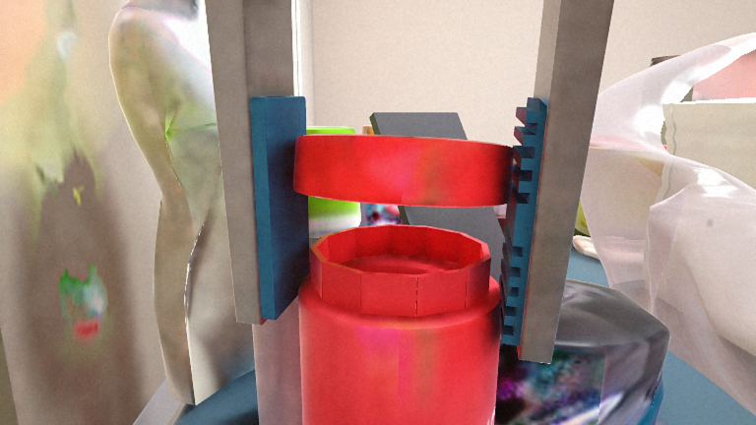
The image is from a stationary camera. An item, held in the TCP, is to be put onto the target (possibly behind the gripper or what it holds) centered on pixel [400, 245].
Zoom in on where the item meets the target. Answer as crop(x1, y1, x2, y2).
crop(270, 50, 620, 400)
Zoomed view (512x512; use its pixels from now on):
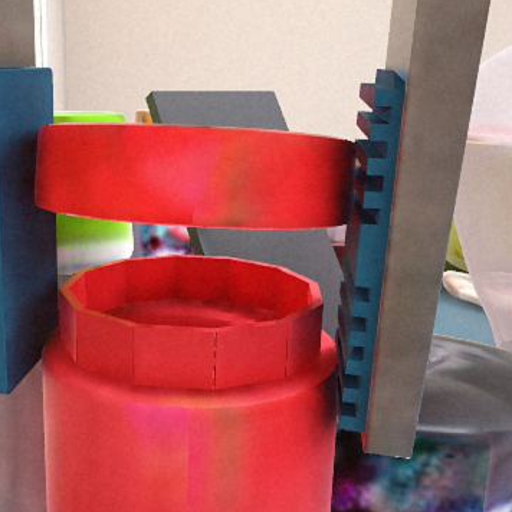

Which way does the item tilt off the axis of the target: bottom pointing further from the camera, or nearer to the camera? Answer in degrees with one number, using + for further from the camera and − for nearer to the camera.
-6

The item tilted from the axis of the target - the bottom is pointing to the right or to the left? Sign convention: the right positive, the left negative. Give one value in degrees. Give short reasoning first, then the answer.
Bottom at (191,213)
10 mm back along its center line: (194,147)
If it were straight, that would be at (192,147)
The difference has a component of 2.6 px to the right
At about 6.65 px/mm, that's 2.6 / 6.65 = 0.4 mm
Its back end leans asin(0.4 / 10) = 2° that way, so its bottom points to the left
Answer: -2

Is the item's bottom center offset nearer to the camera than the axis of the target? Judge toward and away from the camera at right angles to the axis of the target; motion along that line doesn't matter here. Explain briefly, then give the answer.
Bottom at (191,213), target at (190,285)
Gap along the axis ≈ 12.0 mm
Pushed straight on, it lands at (189,288)
Its miss has a component of 3.0 px nearer to the camera
Scale that way ≈ 1.83 px/mm
Offset = 3.0 / 1.83 = 1.6 mm
Answer: Yes
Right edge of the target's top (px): (321,288)
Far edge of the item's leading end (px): (190,204)
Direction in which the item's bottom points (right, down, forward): [-0.05, 0.99, 0.11]
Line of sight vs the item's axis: 86 deg
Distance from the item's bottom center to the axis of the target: 1.7 mm
